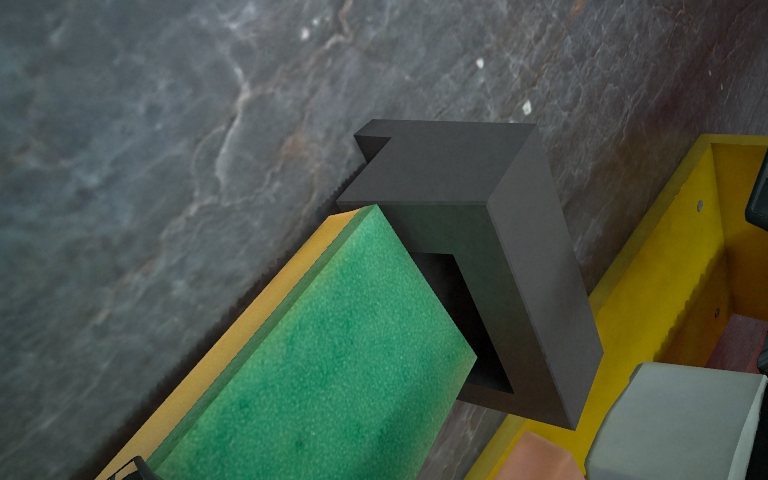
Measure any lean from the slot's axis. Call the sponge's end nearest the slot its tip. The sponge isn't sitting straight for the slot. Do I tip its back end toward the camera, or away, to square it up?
Away
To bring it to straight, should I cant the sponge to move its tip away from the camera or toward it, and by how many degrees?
Tip toward the camera, 2°
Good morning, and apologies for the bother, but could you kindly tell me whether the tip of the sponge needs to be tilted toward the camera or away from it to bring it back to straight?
Toward
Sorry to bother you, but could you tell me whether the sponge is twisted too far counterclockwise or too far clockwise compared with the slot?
Counterclockwise
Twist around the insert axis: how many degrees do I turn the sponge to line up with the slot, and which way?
10°, clockwise
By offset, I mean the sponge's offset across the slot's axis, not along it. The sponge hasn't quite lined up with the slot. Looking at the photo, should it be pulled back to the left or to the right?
It should be pulled back to the right.
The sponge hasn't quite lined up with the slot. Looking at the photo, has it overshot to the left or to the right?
It has overshot to the left.
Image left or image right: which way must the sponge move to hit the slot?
Image right
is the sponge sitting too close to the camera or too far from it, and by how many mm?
too close to the camera, 9.7 mm
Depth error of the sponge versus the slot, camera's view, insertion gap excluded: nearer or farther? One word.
nearer
